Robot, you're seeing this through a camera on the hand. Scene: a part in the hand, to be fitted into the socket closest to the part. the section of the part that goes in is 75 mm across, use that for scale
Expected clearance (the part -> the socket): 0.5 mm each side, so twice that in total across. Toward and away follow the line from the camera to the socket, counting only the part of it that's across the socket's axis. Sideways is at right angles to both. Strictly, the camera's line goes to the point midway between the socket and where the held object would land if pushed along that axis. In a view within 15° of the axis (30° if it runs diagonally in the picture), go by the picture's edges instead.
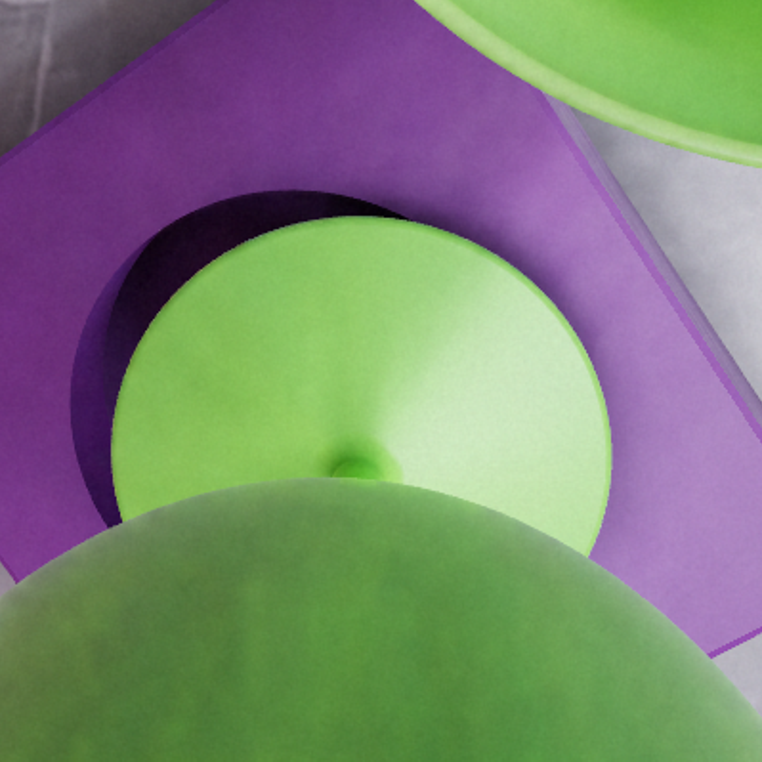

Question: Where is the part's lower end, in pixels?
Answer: (359, 460)
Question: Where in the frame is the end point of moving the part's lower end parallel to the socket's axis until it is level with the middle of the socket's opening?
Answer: (368, 434)
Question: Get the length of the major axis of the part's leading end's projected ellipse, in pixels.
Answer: 497
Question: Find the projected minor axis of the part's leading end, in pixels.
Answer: 467
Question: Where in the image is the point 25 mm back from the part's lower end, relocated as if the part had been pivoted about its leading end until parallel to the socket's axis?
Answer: (335, 526)
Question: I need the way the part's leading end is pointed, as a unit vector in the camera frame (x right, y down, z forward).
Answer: [0.06, -0.24, 0.97]
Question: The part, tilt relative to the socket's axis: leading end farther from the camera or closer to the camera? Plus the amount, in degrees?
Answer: 3° farther
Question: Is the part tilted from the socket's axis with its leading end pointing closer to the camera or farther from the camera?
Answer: Farther
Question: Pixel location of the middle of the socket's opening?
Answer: (299, 425)
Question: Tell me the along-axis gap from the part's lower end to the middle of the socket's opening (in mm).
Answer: 11.5
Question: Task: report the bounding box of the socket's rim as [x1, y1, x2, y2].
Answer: [71, 190, 540, 642]
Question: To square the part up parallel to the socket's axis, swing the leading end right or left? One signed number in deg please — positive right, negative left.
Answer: 5
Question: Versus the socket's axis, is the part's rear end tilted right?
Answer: Yes
